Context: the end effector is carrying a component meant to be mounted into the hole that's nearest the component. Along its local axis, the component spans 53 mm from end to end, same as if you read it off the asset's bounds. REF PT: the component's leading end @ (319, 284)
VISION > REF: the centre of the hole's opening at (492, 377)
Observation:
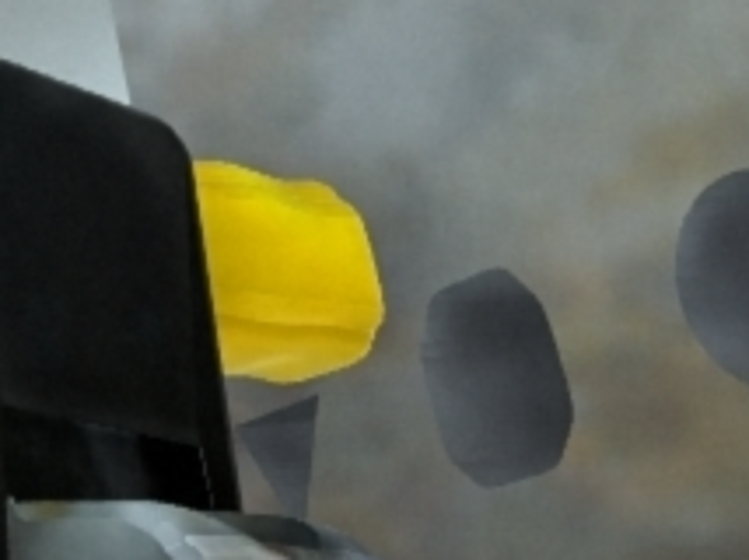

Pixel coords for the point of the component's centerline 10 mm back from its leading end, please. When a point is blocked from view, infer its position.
(237, 273)

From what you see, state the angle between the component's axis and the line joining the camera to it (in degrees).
35°

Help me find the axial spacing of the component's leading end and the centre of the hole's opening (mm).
17.5 mm

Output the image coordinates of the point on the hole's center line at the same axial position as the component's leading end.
(322, 388)

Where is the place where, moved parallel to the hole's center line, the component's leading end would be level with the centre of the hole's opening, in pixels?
(487, 279)

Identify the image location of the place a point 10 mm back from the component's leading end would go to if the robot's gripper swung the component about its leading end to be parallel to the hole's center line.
(212, 287)

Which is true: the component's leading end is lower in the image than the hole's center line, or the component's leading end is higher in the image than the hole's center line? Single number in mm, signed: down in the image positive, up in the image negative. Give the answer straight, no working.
-7.4

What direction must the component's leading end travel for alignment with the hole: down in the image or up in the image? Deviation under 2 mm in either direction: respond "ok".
Down

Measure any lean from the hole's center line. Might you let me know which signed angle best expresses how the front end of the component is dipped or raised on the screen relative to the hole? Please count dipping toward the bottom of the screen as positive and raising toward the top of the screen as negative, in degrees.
+5°

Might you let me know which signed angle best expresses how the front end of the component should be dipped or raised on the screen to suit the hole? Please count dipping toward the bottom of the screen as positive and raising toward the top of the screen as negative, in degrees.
-5°

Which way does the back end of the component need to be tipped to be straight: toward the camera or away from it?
The back end needs to be tipped away from the camera.

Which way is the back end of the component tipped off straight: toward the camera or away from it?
The back end is tipped toward the camera.
